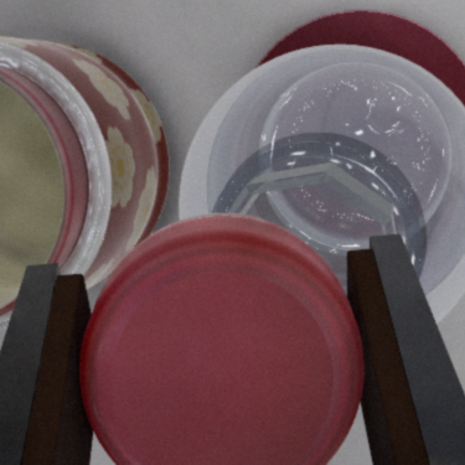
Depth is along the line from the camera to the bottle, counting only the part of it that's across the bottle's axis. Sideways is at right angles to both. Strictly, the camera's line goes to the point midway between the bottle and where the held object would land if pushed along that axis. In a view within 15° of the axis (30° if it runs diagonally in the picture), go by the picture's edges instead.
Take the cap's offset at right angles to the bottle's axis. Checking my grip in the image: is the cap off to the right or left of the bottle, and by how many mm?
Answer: Left, 4.7 mm

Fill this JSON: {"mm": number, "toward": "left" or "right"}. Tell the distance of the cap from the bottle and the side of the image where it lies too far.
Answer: {"mm": 4.7, "toward": "left"}

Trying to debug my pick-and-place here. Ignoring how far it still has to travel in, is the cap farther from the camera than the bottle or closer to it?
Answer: Farther

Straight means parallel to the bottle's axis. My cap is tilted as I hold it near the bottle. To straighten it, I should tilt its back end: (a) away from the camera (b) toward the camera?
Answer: a

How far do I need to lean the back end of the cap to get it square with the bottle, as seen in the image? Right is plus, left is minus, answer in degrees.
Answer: -8°

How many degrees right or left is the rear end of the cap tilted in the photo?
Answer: 8° right.

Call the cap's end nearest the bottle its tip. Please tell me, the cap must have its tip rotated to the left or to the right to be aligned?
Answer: To the right.
